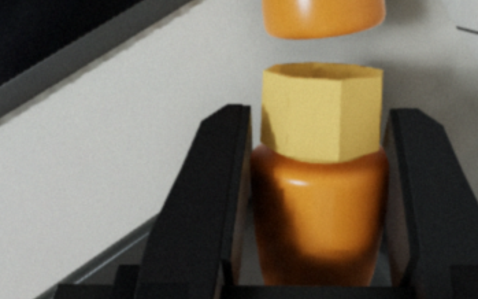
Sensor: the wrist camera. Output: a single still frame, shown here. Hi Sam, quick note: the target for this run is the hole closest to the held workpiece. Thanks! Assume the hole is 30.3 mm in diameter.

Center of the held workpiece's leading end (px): (324, 69)
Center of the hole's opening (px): (325, 28)
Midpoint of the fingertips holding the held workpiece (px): (322, 145)
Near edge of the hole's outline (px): (327, 37)
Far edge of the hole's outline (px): (324, 21)
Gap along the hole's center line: 6.9 mm
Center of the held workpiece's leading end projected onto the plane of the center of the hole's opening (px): (321, 43)

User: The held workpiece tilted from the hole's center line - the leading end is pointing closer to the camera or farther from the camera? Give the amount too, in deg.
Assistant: Farther, 5°

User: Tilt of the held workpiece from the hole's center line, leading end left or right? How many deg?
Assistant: Right, 9°

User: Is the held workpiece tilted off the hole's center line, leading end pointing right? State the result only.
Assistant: Yes

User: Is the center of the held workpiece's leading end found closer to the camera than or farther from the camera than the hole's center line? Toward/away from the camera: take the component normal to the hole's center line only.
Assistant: Closer

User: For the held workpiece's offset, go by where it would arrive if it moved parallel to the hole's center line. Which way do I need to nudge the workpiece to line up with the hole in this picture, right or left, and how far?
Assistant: Right, 1.6 mm

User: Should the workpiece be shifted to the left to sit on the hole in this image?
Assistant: No
